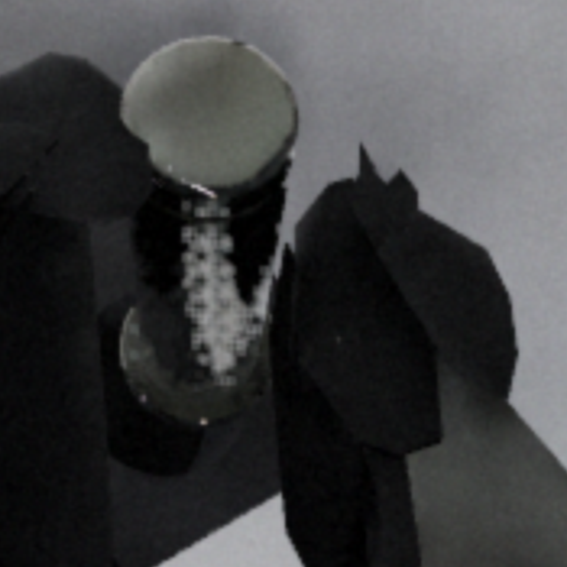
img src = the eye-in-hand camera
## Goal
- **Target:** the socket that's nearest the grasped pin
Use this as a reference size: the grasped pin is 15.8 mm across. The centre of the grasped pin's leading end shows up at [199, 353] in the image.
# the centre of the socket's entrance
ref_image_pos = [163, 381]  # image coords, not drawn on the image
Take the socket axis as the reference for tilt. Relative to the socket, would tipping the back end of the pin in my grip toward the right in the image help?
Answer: Yes

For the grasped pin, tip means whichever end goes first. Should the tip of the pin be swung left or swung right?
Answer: It should be swung left.

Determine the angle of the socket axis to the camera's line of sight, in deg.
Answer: 20

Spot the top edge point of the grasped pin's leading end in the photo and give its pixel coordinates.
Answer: [198, 279]

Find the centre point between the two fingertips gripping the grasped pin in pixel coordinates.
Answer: [205, 247]

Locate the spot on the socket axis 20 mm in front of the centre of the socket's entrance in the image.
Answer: [219, 337]

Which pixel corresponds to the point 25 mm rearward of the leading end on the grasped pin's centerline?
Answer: [202, 274]

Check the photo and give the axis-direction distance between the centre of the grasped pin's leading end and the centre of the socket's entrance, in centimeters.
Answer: 1.23

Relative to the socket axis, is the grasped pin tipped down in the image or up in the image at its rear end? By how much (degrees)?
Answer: 2° up

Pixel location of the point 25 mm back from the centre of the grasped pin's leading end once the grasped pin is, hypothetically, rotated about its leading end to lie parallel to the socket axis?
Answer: [283, 287]

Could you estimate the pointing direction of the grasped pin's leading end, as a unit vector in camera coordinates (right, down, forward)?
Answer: [0.00, 0.38, 0.93]

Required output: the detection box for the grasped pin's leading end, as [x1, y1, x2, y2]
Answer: [121, 279, 276, 430]

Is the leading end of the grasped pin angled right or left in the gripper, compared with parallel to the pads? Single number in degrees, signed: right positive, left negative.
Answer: -2

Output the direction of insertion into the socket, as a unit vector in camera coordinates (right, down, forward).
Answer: [-0.28, 0.33, 0.90]

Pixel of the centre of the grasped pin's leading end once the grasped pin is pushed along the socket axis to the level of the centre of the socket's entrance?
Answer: [165, 379]

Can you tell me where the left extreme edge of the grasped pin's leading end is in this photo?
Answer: [121, 354]

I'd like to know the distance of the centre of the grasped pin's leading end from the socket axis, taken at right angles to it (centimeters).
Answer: 0.04
